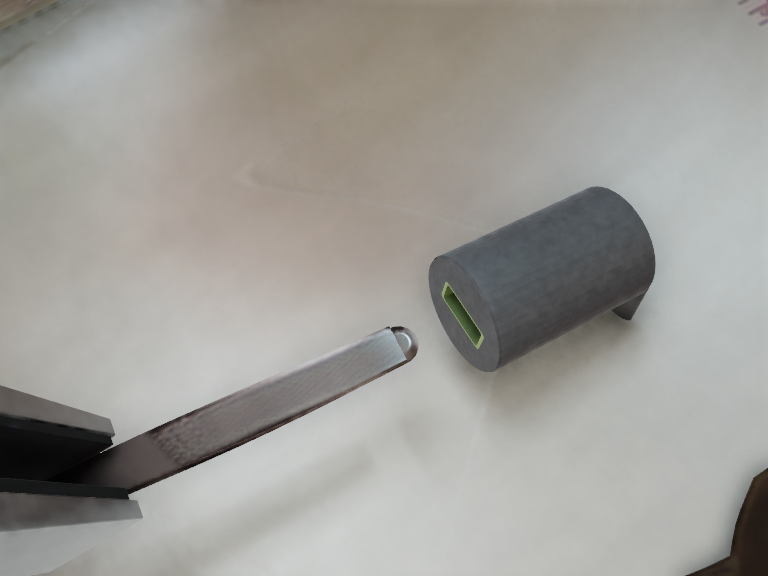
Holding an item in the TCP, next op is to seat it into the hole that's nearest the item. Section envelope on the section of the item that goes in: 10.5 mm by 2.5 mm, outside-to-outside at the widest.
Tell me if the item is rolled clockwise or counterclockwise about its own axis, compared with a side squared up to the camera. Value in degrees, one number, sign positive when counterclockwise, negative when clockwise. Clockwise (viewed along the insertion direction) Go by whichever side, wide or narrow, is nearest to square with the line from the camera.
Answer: 19
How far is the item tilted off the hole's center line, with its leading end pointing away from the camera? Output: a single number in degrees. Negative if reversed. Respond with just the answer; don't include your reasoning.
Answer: -8
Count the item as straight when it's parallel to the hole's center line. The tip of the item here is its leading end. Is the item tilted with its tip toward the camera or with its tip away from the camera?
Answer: It's tilted 8° with its tip toward the camera.
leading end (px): [416, 336]
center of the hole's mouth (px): [461, 315]
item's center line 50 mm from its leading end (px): [213, 433]
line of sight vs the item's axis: 80°
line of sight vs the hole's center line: 68°
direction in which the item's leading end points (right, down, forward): [0.90, -0.41, 0.17]
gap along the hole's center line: 12.7 mm
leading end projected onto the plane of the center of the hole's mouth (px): [462, 313]
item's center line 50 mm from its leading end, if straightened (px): [212, 435]
